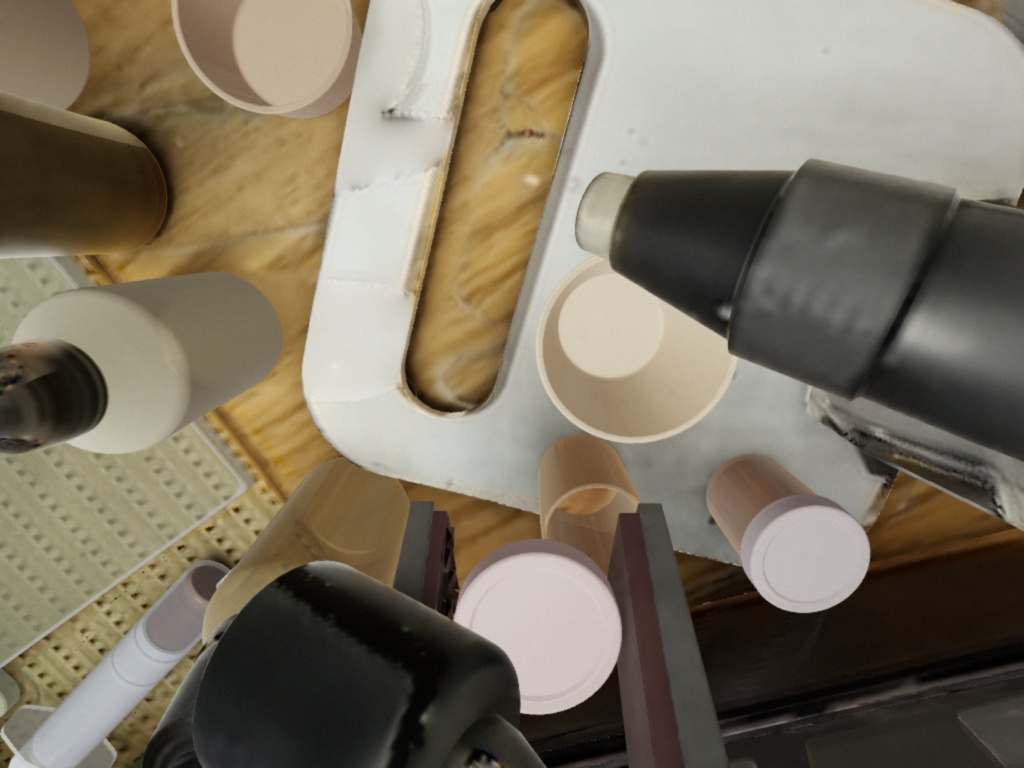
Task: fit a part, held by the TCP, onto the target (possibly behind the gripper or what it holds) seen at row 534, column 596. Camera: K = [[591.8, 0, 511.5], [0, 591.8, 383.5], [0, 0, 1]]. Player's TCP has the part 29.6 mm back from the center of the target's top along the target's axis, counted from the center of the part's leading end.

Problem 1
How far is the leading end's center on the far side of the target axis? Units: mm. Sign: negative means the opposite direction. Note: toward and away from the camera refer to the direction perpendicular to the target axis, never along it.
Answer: -5.2
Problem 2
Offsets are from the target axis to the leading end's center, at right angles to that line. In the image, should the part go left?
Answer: No
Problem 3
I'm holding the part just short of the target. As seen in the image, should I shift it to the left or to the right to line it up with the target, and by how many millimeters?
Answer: To the right, 12.4 mm
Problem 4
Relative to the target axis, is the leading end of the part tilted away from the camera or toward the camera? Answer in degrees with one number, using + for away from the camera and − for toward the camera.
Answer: 10
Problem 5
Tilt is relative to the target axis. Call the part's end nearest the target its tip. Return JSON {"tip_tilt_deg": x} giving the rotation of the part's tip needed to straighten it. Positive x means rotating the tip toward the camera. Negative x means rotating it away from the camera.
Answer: {"tip_tilt_deg": 10}
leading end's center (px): [536, 616]
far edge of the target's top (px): [604, 581]
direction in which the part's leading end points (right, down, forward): [0.02, -0.08, 1.00]
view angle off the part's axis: 26°
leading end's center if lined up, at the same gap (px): [624, 632]
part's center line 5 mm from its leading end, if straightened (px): [537, 639]
